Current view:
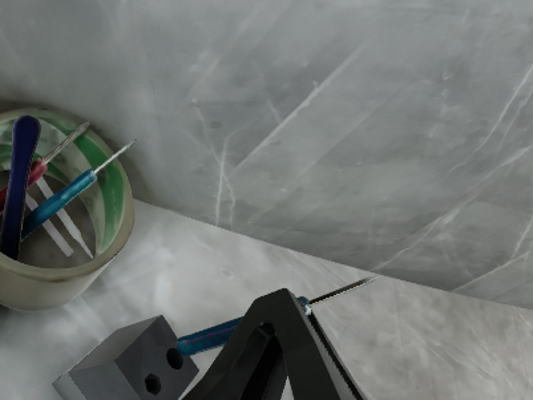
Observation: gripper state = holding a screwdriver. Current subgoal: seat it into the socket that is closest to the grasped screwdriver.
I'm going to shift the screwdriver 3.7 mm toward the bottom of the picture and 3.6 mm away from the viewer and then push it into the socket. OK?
No. Swing the screwdriver's tail end 4 degrees toward the viewer, pivoting on its leading end. Then make that move, and guide it straight in.
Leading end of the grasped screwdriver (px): (179, 347)
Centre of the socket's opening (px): (174, 358)
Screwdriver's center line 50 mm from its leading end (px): (295, 309)
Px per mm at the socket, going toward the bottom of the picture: 2.5
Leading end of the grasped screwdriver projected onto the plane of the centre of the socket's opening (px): (166, 351)
